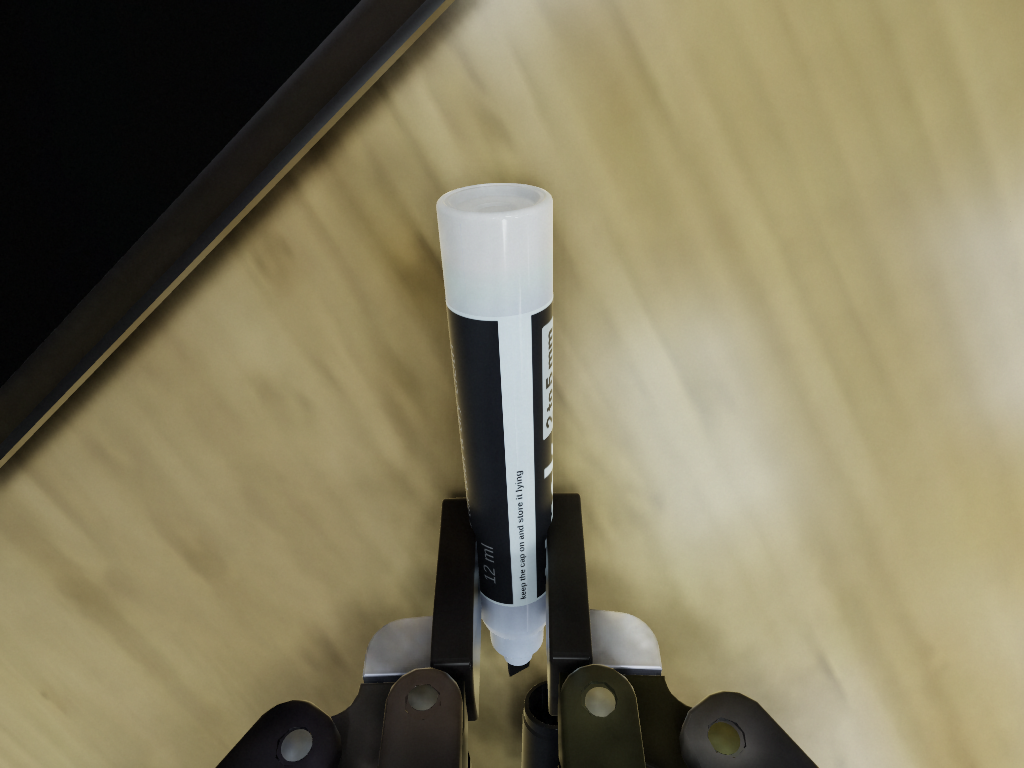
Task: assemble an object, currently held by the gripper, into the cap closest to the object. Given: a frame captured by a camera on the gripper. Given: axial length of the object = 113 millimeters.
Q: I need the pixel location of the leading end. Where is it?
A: (515, 672)

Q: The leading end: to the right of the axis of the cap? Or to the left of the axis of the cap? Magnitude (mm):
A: left, 9.3 mm

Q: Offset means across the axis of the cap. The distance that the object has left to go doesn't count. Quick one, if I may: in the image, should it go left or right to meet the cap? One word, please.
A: right

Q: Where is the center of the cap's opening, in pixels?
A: (556, 702)

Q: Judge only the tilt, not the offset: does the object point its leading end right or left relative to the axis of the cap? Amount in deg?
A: left, 0.6 degrees

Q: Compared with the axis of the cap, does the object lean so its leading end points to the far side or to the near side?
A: far side

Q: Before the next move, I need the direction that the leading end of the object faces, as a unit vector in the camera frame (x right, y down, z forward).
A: [0.04, 0.86, 0.51]

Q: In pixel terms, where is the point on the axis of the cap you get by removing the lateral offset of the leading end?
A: (555, 686)

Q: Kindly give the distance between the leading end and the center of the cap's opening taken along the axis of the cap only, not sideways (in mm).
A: 4.7 mm

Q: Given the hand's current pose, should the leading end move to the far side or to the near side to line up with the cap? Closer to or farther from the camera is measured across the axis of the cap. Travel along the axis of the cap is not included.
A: near side

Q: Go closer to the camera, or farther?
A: Closer.

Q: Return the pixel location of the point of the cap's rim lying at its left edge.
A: (528, 703)
